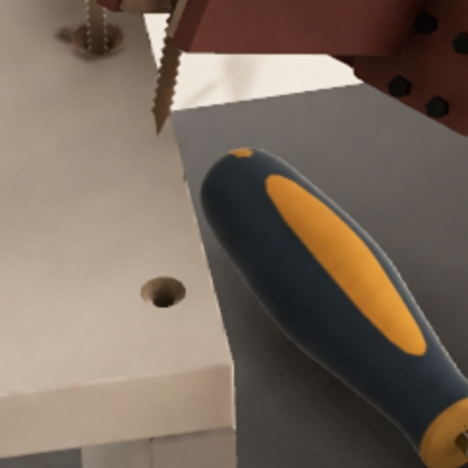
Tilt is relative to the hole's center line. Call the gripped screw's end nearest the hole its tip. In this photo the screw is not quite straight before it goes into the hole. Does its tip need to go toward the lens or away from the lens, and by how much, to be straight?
Away from the lens, 12.1°

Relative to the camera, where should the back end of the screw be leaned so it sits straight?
Toward the camera

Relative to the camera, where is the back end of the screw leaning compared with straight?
Away from the camera

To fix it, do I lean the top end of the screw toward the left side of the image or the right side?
Left side

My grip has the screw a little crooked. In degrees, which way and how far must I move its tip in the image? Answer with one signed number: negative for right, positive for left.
-10.5°
